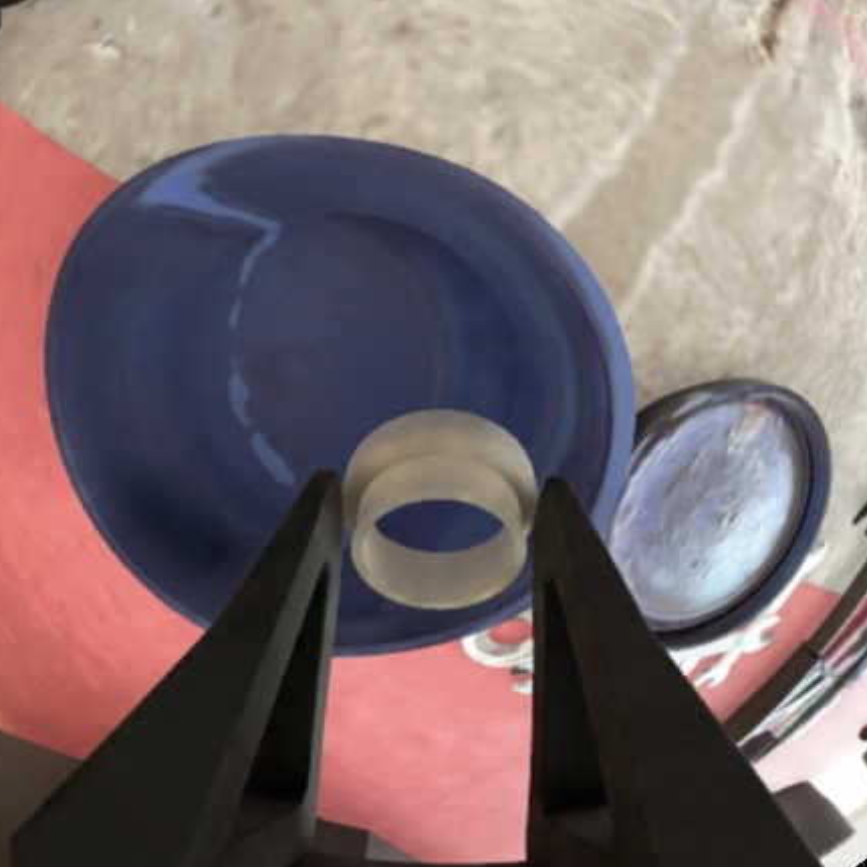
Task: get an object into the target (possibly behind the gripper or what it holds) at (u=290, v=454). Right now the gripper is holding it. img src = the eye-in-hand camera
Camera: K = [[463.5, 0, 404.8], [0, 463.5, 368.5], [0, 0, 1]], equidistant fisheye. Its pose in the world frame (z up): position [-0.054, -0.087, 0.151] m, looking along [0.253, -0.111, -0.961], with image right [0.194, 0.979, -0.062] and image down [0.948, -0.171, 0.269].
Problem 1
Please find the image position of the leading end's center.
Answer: x=439, y=492

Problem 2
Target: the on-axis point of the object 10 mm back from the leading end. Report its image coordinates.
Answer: x=439, y=525

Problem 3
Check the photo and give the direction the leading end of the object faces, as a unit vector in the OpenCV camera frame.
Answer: [0.07, -0.39, 0.92]

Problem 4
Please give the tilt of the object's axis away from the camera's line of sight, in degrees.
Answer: 38

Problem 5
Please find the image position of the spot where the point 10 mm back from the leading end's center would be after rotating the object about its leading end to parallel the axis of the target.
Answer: x=439, y=520

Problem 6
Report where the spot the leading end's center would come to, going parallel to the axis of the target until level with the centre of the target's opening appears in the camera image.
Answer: x=439, y=480

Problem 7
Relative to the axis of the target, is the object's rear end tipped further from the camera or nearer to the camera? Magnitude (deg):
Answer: 7° further

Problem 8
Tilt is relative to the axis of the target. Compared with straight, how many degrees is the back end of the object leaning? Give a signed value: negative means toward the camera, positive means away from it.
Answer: +7°

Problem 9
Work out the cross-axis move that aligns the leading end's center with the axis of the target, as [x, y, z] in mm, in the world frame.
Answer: [-10.9, -30.3, 0.0]

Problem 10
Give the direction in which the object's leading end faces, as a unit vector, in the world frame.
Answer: [-0.13, 0.03, -0.99]

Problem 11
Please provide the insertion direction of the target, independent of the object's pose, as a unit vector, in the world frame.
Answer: [0.00, 0.00, -1.00]
